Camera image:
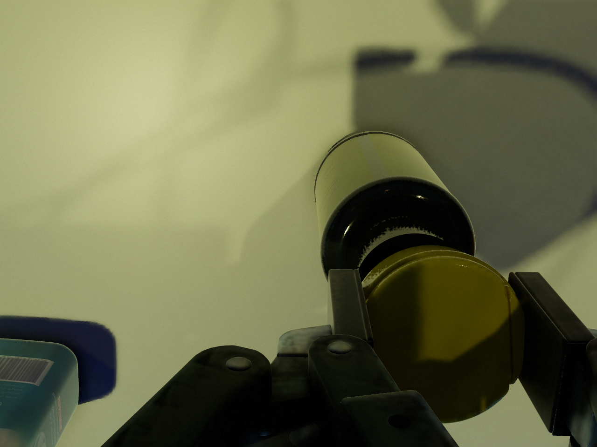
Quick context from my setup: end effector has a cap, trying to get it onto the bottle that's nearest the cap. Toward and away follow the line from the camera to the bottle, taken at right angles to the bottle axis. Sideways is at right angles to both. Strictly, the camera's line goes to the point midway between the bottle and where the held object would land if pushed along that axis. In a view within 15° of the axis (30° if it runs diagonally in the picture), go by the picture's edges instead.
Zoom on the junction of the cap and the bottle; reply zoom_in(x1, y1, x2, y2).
zoom_in(300, 110, 570, 380)
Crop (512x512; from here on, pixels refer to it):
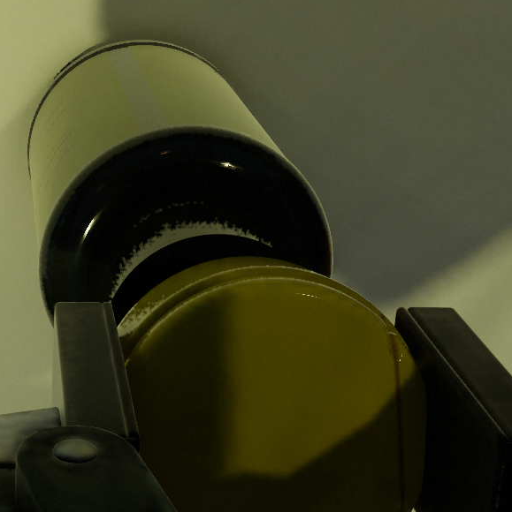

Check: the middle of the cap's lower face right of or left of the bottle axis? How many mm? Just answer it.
Right, 0.5 mm

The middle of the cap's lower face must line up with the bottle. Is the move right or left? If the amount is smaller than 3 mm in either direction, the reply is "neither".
neither

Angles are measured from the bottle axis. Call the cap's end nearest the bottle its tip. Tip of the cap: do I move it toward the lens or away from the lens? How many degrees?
Toward the lens, 10.9°

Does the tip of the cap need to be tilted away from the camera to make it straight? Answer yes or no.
no

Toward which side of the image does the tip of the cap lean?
Left

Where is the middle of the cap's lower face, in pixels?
(243, 404)

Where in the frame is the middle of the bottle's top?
(211, 335)

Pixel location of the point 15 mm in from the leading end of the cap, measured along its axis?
(269, 437)

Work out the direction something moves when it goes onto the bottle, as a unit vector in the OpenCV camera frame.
[0.00, -0.32, 0.95]

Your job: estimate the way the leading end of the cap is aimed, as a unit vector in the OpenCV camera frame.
[-0.02, -0.11, 0.99]

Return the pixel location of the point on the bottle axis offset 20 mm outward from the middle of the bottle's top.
(235, 396)

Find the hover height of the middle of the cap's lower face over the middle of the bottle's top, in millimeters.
23.2 mm

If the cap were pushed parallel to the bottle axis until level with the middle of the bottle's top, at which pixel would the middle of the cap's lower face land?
(214, 333)

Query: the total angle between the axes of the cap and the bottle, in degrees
12.1°

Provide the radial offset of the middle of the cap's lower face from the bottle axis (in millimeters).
0.6 mm
